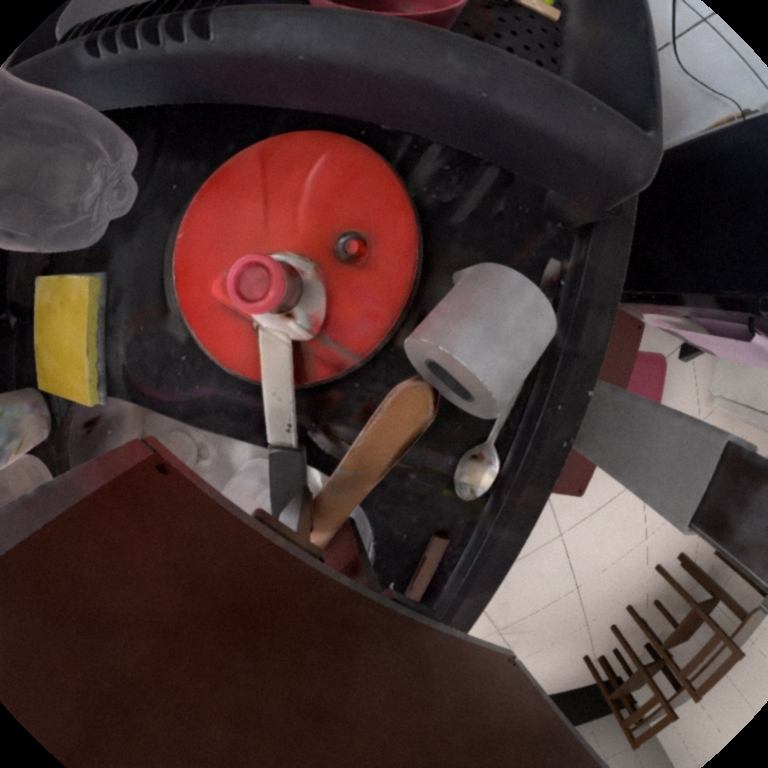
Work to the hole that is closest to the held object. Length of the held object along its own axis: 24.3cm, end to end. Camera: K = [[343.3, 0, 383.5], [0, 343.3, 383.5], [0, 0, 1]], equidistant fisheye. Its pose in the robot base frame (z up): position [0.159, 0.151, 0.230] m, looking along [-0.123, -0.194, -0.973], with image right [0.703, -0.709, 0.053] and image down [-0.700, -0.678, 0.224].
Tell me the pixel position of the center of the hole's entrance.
(449, 381)

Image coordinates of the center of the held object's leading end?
(428, 384)

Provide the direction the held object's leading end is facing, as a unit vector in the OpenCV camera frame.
[0.61, -0.76, 0.20]

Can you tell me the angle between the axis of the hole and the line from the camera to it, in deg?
72°

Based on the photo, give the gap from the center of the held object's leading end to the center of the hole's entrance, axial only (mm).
5.6 mm

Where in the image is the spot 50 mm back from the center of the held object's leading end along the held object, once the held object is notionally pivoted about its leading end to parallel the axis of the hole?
(367, 455)

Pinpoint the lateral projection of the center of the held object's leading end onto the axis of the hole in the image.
(442, 389)

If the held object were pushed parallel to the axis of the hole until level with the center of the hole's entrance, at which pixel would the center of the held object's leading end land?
(434, 377)

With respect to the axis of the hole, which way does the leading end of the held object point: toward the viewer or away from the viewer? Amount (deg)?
Away, 1°

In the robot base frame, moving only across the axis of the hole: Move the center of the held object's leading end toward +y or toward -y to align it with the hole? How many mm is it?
-y, 3.4 mm

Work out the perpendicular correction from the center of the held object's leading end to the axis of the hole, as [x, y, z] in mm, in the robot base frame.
[4.0, -3.4, 12.3]

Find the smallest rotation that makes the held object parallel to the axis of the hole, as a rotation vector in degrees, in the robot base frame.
[-1, -2, -2]

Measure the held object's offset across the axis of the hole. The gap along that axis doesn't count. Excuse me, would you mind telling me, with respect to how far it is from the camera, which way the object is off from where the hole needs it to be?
Too far from the camera

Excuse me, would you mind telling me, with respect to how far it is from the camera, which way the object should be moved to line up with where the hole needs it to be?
Nearer the camera

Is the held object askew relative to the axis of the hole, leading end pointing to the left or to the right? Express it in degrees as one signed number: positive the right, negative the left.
-3

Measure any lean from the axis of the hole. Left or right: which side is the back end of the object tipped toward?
Right

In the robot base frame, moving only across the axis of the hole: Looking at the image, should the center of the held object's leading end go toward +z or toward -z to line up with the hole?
+z
